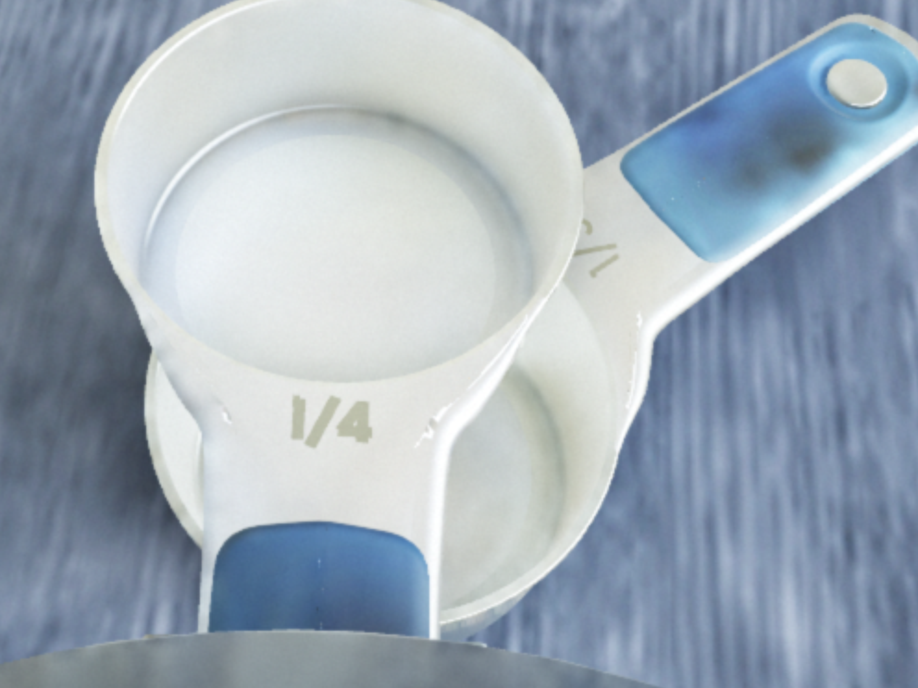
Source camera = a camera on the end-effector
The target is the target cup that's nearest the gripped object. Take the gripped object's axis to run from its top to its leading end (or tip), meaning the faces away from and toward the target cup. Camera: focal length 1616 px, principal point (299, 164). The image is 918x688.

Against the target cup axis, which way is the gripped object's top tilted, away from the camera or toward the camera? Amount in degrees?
Away, 1°
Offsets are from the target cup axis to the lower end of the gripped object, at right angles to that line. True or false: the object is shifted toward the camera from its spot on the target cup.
False
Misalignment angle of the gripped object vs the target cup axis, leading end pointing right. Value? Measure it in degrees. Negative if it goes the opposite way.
-1
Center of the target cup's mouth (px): (382, 391)
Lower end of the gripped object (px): (335, 269)
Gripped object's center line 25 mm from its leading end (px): (339, 170)
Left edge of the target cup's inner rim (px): (156, 382)
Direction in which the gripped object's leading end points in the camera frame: [0.00, 0.55, 0.84]
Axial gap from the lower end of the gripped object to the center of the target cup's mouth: 11.4 mm
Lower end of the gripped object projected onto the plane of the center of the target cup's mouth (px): (335, 307)
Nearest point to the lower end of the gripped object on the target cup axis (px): (385, 356)
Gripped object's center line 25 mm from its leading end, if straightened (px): (335, 173)
